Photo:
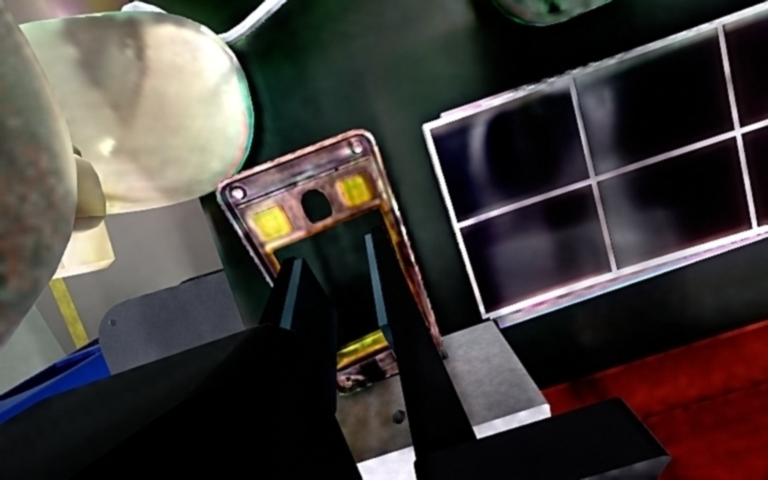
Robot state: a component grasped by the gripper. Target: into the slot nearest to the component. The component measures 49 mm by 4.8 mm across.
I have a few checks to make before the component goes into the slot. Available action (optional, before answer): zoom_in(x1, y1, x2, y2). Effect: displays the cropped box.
zoom_in(180, 110, 540, 470)
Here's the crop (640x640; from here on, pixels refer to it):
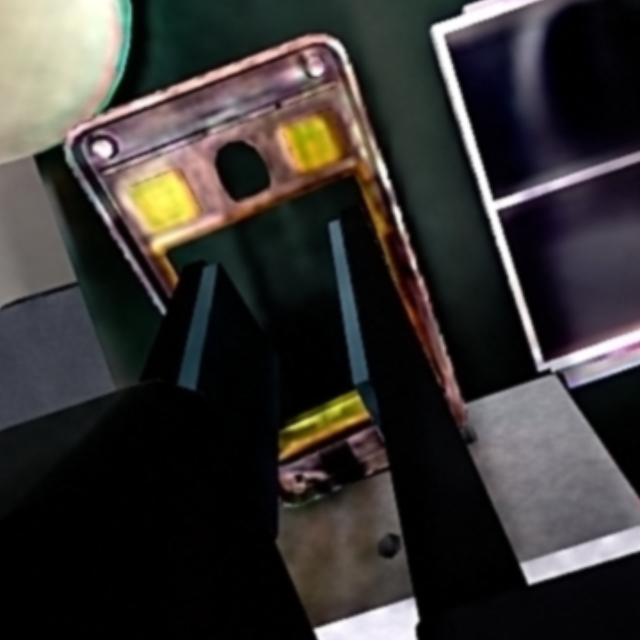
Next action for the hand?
Twist the component 8° clockwise, as seen from its rear end. Then slide it straight in.
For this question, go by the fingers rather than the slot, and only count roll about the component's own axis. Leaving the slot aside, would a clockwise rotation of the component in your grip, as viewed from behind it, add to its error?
No
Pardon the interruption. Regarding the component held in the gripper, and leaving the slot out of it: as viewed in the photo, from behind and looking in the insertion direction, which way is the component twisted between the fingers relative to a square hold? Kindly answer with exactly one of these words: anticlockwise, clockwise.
anticlockwise
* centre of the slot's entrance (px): [378, 464]
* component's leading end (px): [377, 462]
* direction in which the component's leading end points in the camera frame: [0.32, 0.86, 0.41]
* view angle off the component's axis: 42°
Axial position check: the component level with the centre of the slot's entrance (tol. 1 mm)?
yes
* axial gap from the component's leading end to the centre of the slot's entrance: 0 mm
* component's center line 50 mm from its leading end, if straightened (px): [298, 297]
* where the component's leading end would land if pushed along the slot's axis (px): [378, 463]
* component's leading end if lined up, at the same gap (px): [377, 463]
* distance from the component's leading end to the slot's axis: 0 mm
